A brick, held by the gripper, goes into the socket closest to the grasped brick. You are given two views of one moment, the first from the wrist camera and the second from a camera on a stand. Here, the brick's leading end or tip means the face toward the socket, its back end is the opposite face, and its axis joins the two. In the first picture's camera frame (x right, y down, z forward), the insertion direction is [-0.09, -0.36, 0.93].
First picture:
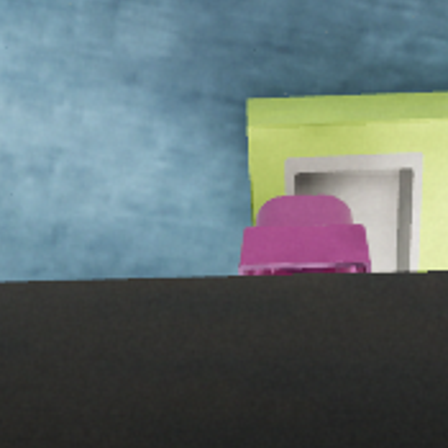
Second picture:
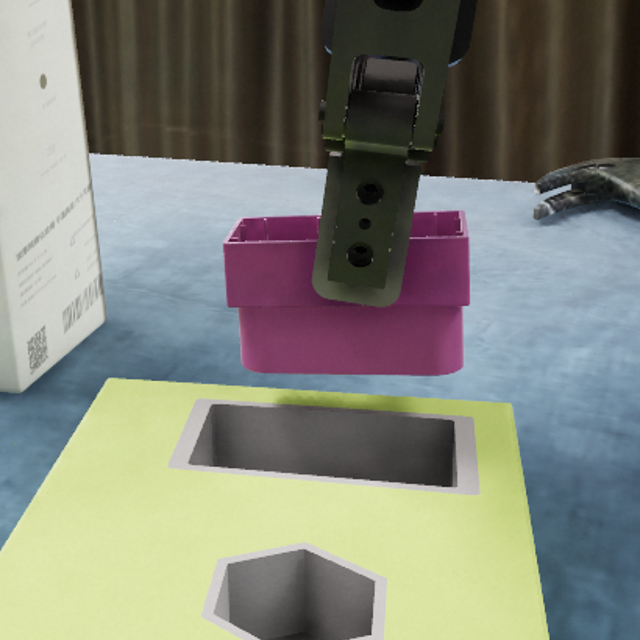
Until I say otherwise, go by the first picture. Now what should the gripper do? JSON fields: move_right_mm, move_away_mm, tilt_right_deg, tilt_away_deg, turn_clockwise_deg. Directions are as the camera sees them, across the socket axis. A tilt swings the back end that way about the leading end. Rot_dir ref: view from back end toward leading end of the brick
{"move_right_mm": 15.5, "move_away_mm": 9.0, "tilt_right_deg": 4, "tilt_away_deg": -2, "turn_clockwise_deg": 0}
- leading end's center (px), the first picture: (306, 283)
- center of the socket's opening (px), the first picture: (353, 267)
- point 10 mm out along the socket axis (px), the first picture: (357, 283)
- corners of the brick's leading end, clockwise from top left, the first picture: (254, 195), (353, 193), (352, 362), (263, 364)
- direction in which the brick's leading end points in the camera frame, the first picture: [-0.03, -0.40, 0.91]
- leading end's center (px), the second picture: (350, 357)
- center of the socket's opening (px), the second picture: (323, 441)
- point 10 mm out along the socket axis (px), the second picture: (323, 408)
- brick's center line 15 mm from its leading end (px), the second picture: (348, 306)
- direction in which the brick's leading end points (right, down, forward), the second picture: [0.11, 0.97, 0.23]
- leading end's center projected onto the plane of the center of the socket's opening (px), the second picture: (350, 415)
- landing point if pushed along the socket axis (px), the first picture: (301, 253)
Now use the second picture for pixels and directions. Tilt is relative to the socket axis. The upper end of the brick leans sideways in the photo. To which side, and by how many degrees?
Left, 2.3°
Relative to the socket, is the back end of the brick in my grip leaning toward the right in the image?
No
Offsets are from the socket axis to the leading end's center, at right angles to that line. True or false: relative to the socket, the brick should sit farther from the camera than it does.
False
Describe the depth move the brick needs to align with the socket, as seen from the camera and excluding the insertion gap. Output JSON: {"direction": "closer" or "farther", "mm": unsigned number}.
{"direction": "closer", "mm": 16.3}
